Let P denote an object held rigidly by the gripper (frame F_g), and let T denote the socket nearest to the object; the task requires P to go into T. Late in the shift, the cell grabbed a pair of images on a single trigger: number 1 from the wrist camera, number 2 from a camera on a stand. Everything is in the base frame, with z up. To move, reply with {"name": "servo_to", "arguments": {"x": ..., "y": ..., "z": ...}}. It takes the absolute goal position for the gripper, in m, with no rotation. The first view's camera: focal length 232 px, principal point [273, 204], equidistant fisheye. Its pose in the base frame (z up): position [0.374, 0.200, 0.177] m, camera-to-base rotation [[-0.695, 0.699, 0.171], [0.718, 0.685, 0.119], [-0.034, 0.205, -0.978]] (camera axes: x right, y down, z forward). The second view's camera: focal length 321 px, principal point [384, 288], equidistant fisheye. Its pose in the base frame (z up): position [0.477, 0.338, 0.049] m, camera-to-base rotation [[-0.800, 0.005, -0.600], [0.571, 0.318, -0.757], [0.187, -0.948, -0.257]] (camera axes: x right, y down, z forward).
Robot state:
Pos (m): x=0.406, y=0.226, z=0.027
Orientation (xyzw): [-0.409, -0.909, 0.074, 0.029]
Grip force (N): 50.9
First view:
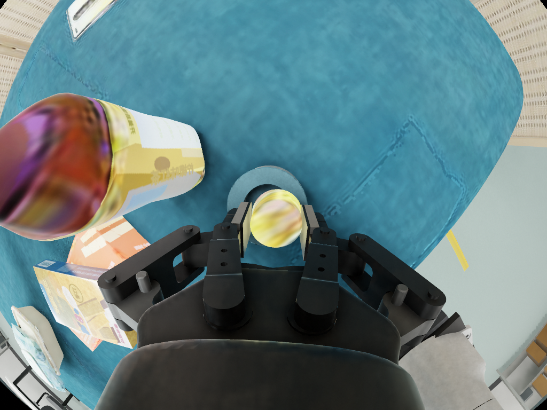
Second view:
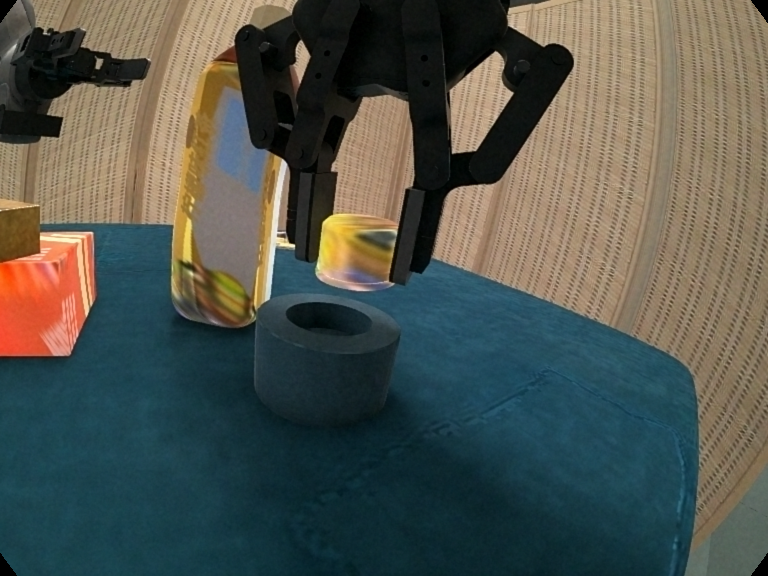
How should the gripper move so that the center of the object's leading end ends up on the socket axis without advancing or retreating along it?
{"name": "servo_to", "arguments": {"x": 0.413, "y": 0.221, "z": 0.027}}
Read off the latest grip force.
50.9 N
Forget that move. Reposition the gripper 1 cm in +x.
{"name": "servo_to", "arguments": {"x": 0.416, "y": 0.226, "z": 0.027}}
